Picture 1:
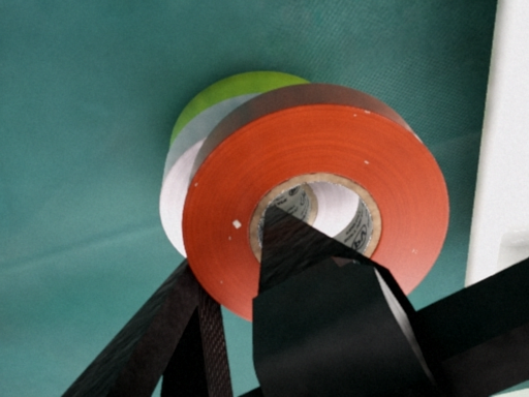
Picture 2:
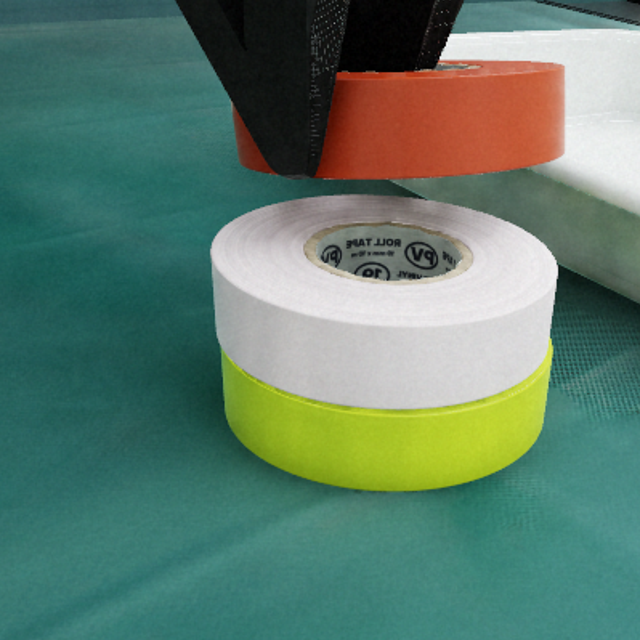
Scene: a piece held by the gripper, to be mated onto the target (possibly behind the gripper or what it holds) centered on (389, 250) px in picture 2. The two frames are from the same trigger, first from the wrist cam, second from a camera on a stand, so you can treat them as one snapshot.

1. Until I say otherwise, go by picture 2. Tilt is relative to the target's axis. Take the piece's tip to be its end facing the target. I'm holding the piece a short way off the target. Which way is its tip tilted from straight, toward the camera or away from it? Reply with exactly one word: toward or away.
toward

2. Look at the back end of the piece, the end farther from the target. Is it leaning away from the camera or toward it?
Away

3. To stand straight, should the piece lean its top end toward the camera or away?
toward

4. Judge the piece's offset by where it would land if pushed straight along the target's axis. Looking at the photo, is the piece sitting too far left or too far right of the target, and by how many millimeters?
Too far right, 2.8 mm

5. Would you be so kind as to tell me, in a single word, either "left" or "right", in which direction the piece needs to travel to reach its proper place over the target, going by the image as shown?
left

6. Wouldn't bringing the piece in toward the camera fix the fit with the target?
Yes

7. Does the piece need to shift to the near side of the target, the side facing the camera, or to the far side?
near

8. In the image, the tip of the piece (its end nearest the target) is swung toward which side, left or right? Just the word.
right

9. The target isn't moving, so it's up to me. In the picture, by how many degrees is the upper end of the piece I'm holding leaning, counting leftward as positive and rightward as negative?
6°

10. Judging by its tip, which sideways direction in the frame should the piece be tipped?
Left
